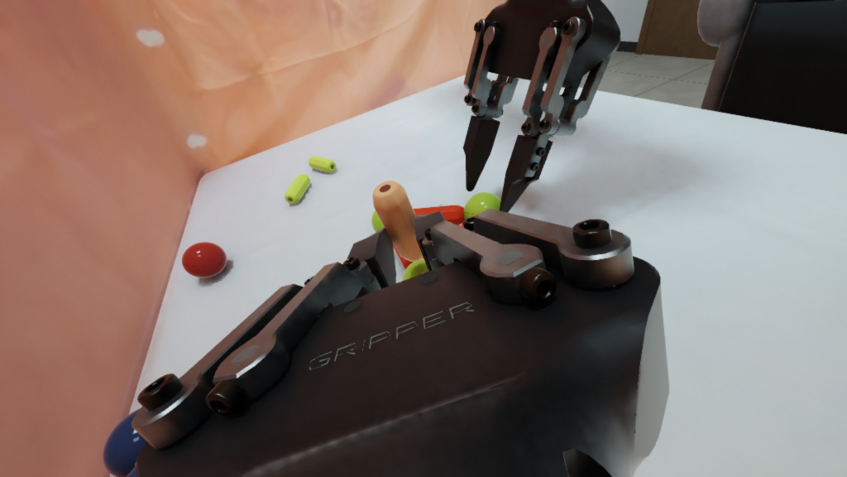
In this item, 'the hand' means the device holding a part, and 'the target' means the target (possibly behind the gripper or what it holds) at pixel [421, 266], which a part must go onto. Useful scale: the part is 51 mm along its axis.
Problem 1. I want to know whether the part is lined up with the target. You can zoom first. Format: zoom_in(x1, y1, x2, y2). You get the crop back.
zoom_in(320, 140, 490, 310)
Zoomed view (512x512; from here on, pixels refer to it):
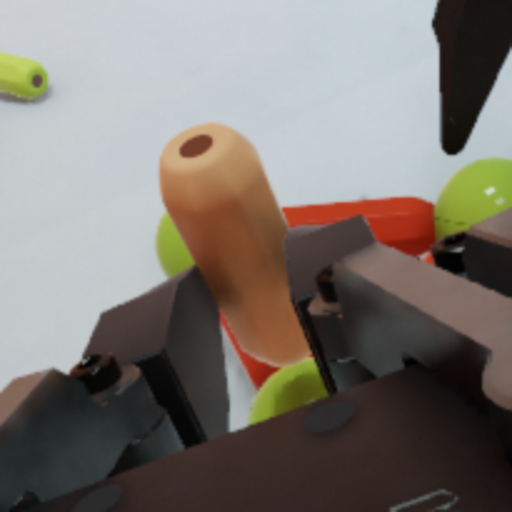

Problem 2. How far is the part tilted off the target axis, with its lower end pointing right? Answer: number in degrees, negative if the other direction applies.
5.5

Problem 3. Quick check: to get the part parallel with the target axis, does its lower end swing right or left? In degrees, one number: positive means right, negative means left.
-5.5

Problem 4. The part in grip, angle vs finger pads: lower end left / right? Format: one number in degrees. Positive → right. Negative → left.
0.2

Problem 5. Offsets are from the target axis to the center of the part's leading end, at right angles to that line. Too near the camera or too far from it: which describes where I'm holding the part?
Too near the camera.

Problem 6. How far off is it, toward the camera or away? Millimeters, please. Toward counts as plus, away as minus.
+2.7 mm
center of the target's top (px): [305, 382]
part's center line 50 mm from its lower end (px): [197, 148]
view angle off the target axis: 43.4 degrees
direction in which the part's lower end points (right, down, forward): [0.29, 0.67, 0.68]
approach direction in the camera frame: [0.20, 0.72, 0.66]

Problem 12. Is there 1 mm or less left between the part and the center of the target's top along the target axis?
no
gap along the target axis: 15.3 mm
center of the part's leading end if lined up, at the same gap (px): [290, 333]
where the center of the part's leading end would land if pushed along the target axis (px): [306, 392]
